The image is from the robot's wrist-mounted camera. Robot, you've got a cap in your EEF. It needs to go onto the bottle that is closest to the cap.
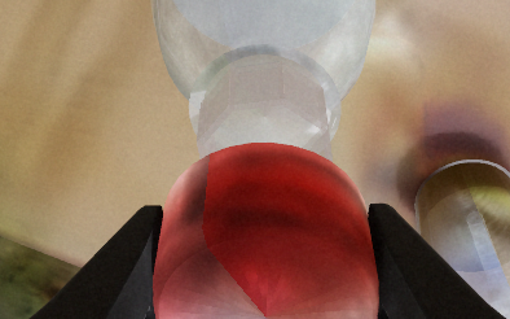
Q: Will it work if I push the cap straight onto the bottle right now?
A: Not yet. Shift the cap 7 mm farther from the camera. Then guide it straight on.
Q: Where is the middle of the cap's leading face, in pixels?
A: [265, 225]
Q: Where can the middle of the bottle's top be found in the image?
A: [265, 156]
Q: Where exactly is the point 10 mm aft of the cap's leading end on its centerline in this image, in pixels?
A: [266, 275]
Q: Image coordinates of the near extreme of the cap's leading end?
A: [263, 141]
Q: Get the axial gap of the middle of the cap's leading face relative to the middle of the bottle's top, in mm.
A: 26
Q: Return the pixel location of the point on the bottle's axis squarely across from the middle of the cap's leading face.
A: [267, 259]
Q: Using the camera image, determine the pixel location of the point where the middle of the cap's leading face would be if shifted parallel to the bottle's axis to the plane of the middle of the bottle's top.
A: [263, 126]
